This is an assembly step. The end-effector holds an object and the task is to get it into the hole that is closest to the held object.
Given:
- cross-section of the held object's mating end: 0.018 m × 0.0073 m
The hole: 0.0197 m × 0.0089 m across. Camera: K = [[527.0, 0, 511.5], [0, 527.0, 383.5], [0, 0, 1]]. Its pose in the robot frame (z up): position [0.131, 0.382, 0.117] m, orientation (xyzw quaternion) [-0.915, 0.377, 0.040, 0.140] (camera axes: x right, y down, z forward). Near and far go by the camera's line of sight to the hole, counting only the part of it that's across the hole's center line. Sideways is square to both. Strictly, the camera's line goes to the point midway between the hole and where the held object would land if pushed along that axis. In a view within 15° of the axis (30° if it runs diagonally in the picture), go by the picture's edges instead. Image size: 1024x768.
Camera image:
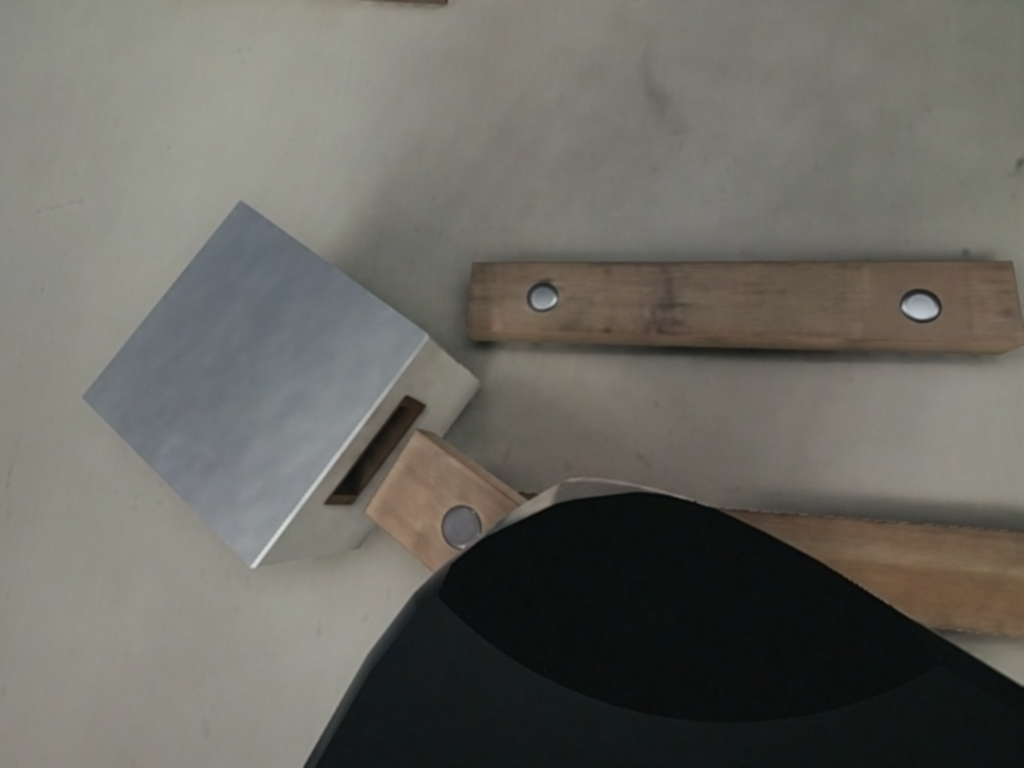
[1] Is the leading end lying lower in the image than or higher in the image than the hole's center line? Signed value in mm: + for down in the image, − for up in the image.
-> 0.2
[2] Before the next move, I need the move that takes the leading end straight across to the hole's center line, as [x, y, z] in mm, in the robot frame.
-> [0.2, 0.0, 0.0]
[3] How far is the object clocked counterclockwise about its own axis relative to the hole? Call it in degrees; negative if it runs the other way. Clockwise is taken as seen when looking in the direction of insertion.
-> 5
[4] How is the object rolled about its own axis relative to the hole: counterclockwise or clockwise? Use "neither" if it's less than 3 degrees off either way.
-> counterclockwise
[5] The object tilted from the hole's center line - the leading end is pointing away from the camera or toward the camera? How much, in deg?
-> 5 degrees away
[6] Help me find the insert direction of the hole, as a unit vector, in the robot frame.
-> [-0.16, 0.99, 0.00]
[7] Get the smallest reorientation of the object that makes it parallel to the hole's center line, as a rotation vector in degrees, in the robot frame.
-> [5, 1, -3]
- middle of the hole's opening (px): [377, 452]
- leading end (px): [398, 470]
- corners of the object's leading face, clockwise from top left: [415, 427], [433, 431], [383, 510], [361, 512]
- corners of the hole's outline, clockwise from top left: [400, 405], [418, 413], [356, 495], [333, 494]
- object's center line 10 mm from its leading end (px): [439, 502]
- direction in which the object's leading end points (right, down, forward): [-0.79, -0.50, 0.35]
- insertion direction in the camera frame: [-0.78, -0.56, 0.28]
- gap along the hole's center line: 5.5 mm
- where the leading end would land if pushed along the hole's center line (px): [377, 452]
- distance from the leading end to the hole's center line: 0.2 mm
